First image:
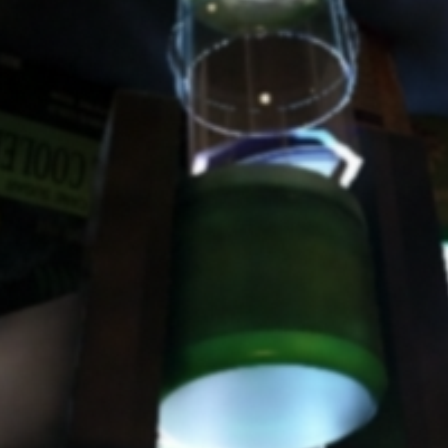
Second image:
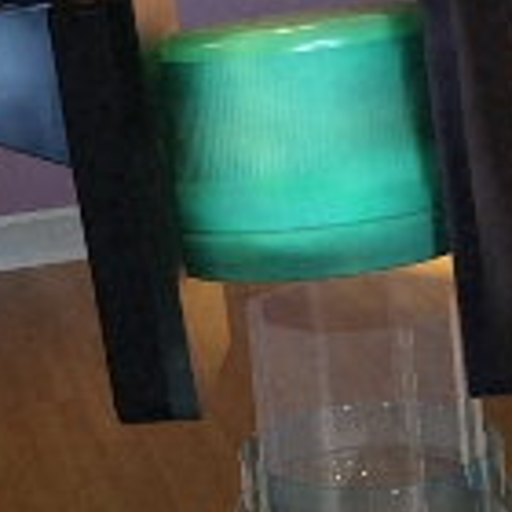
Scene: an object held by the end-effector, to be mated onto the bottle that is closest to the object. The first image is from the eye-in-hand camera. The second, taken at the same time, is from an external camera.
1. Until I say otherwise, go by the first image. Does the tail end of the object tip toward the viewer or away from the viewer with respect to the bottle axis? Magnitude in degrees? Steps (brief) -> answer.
Leading end at (253, 229)
20 mm back along its center line: (263, 406)
If it were straight, that would be at (264, 414)
The difference has a component of 6.7 px toward the viewer
At about 3.17 px/mm, that's 6.7 / 3.17 = 2.1 mm
Its tail end leans asin(2.1 / 20) = 6° that way, so its leading end points away from the viewer
Final answer: Toward, 6°
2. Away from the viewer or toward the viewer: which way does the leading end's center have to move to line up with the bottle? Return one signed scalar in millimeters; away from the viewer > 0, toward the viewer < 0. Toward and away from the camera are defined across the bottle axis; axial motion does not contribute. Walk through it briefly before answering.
The first image: leading end at (253, 229), bottle at (274, 176)
The second image: leading end at (324, 253), bottle at (356, 303)
Let g be the gap along the axis, d the offset away from the first image's camera, and s the offset to the right in the first image
s ≈ -2.9 mm
In the first image it looks 5.9 mm out along the axis: 0.86 g + 0.51 d + 0.01 s = 5.9
In the second image it looks 4.5 mm out along the axis: 0.96 g - 0.28 d + 0.07 s = 4.5
Solving: g = 5.6 mm, d = 2.3 mm
Final answer: -2.3
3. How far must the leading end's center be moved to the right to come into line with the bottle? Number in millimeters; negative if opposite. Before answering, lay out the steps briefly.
Leading end at (253, 229), bottle at (274, 176)
Gap along the axis ≈ 5.5 mm
Pushed straight on, it lands at (250, 187)
Its miss has a component of 24.7 px to the left
Scale that way ≈ 8.4 px/mm
Offset = 24.7 / 8.4 = 2.9 mm
Final answer: 2.9
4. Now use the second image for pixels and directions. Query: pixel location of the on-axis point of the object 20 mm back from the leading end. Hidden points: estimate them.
(297, 25)
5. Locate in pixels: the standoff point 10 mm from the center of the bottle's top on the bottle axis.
(346, 193)
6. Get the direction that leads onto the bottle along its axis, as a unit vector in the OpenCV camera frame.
[0.13, 0.97, 0.22]
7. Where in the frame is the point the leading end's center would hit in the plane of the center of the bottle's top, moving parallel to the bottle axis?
(330, 314)
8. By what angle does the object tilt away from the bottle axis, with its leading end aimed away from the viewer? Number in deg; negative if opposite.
-6
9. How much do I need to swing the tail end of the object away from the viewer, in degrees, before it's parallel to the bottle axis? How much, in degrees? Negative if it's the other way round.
-6
